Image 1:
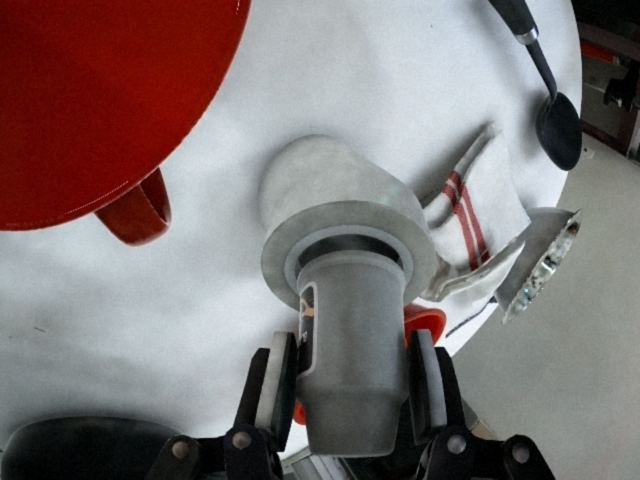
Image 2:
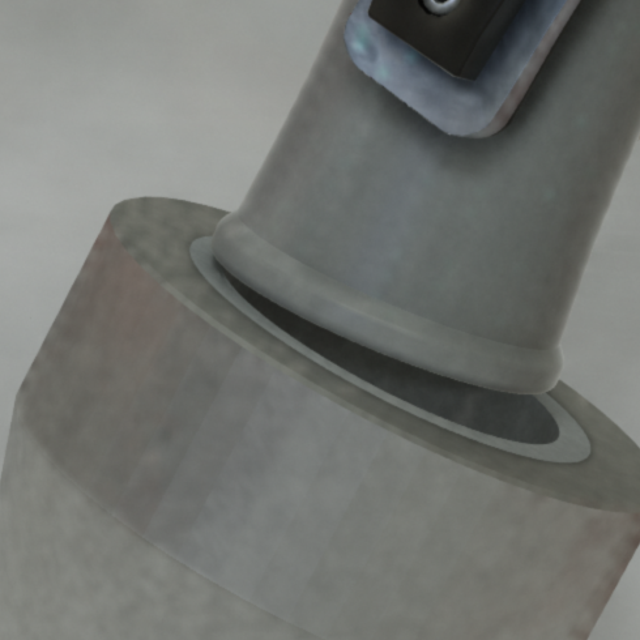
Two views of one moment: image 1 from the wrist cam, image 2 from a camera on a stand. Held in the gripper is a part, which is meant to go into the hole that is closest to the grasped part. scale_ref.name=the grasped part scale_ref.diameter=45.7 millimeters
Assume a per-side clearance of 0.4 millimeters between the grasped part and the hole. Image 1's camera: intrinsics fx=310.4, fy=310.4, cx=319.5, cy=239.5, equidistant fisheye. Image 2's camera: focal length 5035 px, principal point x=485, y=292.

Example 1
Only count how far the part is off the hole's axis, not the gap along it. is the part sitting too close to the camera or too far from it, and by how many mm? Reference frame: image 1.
too far from the camera, 2.6 mm

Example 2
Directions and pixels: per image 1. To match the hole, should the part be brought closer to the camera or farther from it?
Closer

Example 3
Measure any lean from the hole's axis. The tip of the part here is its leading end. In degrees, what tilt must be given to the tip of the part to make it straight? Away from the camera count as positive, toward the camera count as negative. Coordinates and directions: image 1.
+5°

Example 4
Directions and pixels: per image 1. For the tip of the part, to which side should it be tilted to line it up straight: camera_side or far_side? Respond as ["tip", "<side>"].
["tip", "far_side"]

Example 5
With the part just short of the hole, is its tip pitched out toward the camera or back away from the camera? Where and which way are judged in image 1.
Out toward the camera

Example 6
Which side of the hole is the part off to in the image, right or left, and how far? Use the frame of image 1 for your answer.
Right, 0.8 mm
